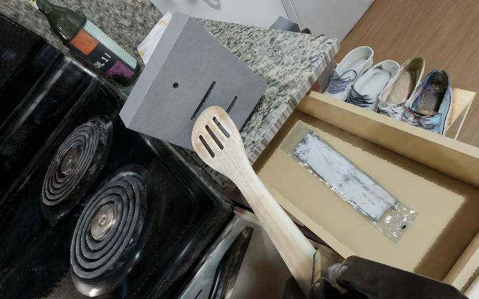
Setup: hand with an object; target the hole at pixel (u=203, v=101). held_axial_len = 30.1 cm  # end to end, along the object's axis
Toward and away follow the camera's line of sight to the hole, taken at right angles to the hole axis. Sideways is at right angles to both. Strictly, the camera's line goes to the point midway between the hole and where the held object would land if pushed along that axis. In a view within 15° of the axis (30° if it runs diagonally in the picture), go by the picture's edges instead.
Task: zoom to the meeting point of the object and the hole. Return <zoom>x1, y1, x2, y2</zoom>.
<zoom>110, 20, 330, 240</zoom>
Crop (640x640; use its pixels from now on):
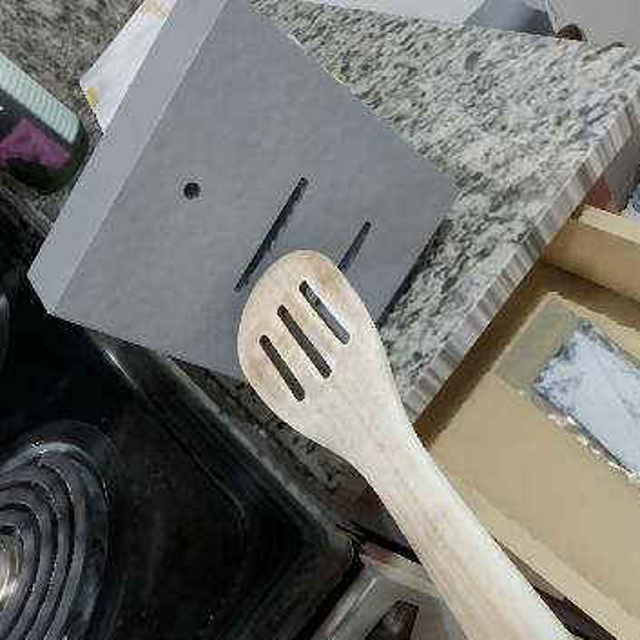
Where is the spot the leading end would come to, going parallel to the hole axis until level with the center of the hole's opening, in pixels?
(248, 268)
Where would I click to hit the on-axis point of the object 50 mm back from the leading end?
(307, 346)
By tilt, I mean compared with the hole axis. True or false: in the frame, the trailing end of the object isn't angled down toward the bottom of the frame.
False
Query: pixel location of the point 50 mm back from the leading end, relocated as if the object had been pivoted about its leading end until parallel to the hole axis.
(322, 334)
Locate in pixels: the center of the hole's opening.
(273, 237)
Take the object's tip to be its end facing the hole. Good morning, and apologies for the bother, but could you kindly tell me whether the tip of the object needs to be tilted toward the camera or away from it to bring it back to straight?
Toward
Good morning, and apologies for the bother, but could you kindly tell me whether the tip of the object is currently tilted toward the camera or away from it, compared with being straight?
Away
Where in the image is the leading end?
(262, 280)
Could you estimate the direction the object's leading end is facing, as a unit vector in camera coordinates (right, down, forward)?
[-0.45, -0.59, 0.67]
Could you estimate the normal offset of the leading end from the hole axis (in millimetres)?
17.3 mm
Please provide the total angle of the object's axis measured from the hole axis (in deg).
7.9 degrees
